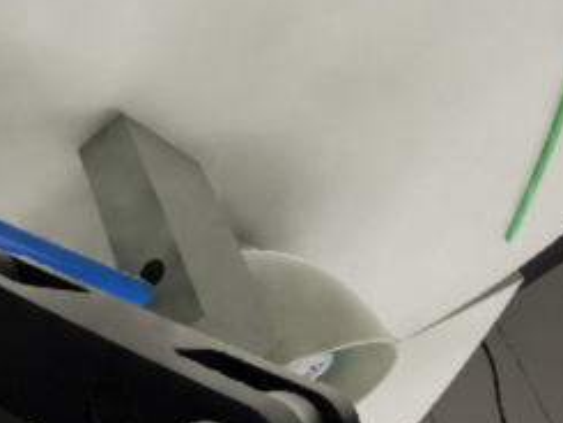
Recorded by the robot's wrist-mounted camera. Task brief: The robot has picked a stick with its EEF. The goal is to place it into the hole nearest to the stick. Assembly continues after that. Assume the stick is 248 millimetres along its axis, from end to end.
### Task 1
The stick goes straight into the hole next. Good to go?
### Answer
Not yet. Shift the stick 7.0 mm toward the top of the picture and 8.2 mm to the far side. Then slide it straight in.
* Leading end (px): [142, 294]
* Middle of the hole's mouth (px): [152, 272]
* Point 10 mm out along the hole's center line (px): [133, 264]
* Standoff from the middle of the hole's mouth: 10.2 mm
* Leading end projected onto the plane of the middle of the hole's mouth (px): [162, 301]
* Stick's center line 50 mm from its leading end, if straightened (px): [22, 245]
